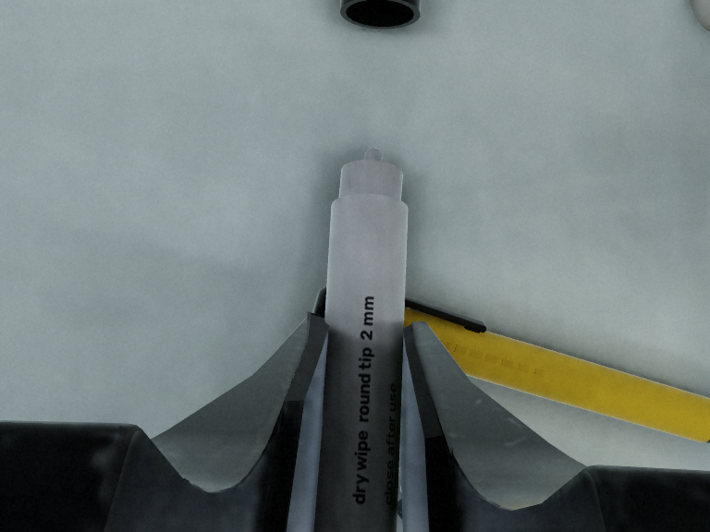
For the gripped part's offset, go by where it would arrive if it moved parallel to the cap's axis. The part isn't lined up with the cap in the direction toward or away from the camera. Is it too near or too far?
Too far
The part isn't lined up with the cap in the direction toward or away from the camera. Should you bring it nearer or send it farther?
Nearer
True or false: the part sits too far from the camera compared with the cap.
True
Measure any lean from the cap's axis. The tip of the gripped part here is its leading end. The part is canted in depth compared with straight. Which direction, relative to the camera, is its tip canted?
Away from the camera
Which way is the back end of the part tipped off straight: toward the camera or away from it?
The back end is tipped toward the camera.
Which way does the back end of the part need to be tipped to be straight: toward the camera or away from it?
The back end needs to be tipped away from the camera.
